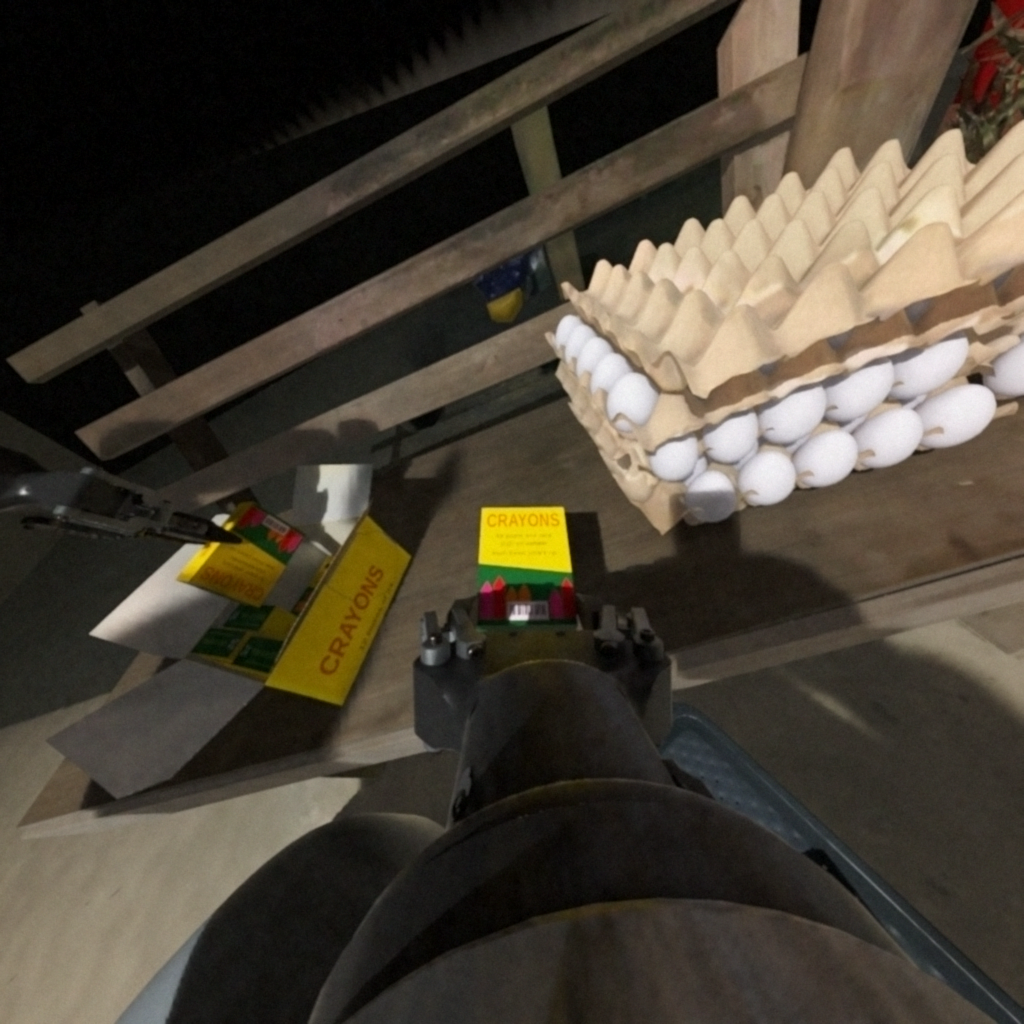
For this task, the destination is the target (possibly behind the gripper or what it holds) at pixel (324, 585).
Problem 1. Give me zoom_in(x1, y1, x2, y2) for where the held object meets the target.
zoom_in(150, 530, 380, 760)
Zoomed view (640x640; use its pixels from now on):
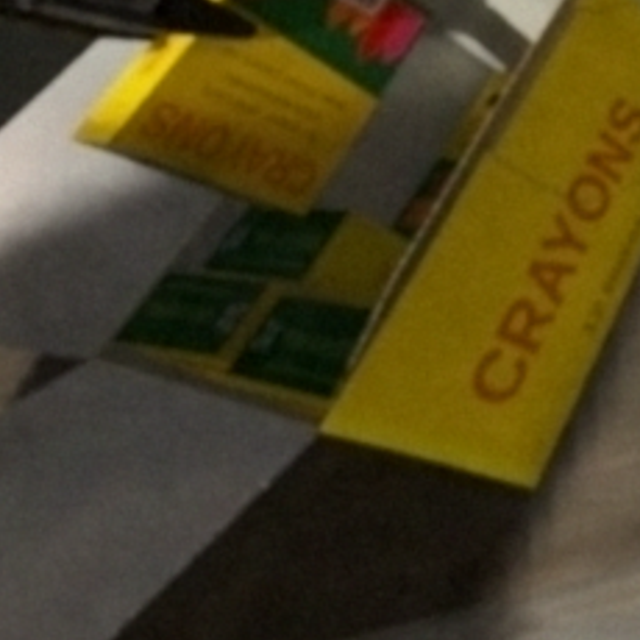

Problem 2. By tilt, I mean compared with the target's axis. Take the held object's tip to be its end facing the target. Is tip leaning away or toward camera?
away

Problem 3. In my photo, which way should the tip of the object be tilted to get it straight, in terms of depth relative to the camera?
Toward the camera

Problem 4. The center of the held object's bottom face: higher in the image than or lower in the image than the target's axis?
lower

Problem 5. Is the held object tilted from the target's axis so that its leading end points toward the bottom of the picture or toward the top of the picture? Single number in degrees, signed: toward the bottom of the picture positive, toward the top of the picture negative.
-3

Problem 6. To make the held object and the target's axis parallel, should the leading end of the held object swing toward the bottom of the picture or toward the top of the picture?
down

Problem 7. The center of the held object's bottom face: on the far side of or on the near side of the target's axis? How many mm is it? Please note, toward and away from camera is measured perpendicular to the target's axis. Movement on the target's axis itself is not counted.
Hard to tell from this view: probably between 13.0 mm to the near side and 3.0 mm to the near side. I'd look again from closer, or from another side.

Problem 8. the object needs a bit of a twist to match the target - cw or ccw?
cw

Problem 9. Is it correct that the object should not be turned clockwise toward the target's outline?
No

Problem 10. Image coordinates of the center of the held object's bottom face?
(355, 104)

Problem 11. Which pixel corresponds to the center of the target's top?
(486, 153)

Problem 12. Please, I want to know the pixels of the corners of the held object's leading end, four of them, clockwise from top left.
(398, 12), (437, 9), (304, 214), (263, 212)

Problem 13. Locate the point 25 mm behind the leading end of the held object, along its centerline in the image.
(301, 76)

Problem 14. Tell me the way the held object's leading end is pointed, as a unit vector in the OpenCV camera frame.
[0.33, 0.59, 0.74]

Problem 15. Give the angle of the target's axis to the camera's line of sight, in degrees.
58°

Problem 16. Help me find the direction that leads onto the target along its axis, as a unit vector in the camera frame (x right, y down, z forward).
[0.33, 0.64, 0.69]

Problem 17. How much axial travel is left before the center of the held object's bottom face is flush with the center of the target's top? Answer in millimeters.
68.6 mm

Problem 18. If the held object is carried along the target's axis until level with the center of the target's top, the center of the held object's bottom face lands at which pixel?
(477, 175)
